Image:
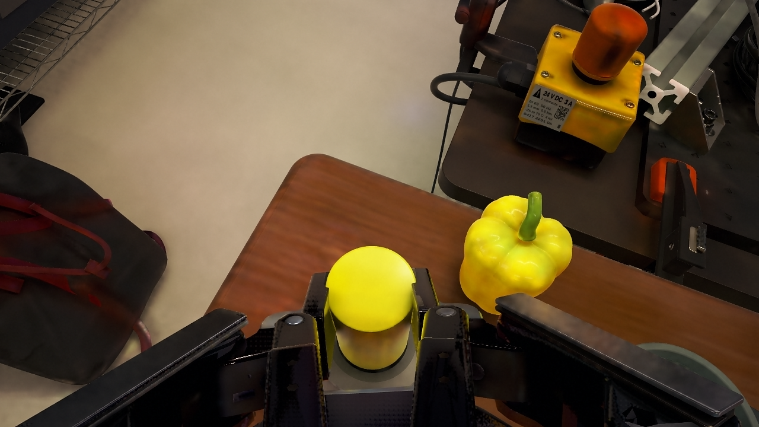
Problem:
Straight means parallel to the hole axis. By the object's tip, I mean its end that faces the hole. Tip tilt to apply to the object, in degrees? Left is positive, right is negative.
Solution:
+5°
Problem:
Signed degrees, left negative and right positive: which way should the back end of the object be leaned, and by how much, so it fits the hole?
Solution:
+5°
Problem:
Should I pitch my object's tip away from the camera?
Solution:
No.
